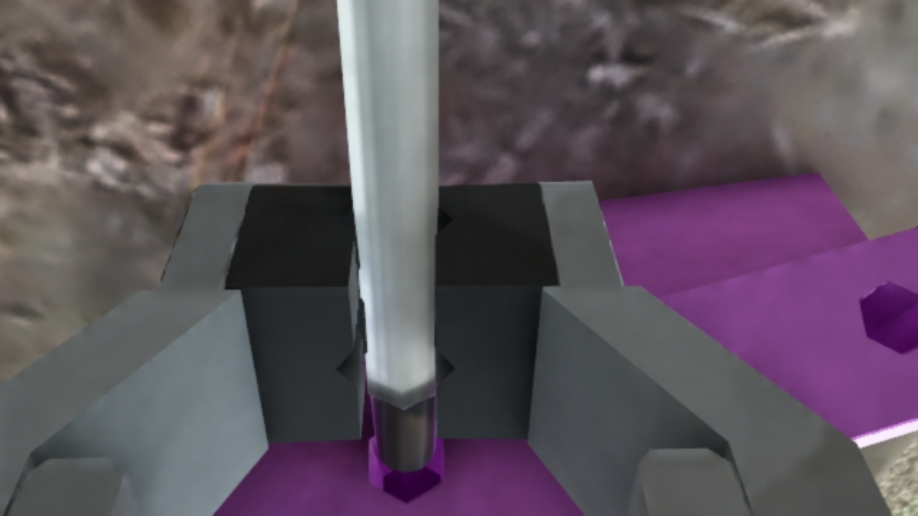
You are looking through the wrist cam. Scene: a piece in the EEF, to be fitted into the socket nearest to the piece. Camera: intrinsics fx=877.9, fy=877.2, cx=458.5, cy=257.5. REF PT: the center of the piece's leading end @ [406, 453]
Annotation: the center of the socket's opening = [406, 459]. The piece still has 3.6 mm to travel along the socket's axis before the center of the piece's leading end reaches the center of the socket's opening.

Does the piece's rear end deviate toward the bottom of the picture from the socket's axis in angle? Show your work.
Leading end at [406, 453]
50 mm back along its center line: [391, 63]
If it were straight, that would be at [383, 317]
The difference has a component of 287.4 px toward the top of the picture
At about 12.68 px/mm, that's 287.4 / 12.68 = 22.7 mm
Its rear end leans asin(22.7 / 50) = 27° that way, so its leading end points toward the bottom of the picture
Answer: no

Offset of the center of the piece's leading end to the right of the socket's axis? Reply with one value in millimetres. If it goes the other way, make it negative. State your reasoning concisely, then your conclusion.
Leading end at [406, 453], socket at [406, 459]
Gap along the axis ≈ 3.6 mm
Pushed straight in, it lands at [407, 458]
Its miss has a component of 1.0 px right
Scale that way ≈ 8.4 px/mm
Offset = 1.0 / 8.4 = 0.1 mm
Answer: 0.1

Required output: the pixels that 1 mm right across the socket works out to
8.4

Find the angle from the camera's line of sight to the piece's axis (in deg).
37°

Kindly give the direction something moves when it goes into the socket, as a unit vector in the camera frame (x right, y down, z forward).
[-0.03, 0.38, 0.93]

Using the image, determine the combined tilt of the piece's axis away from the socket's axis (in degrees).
27°
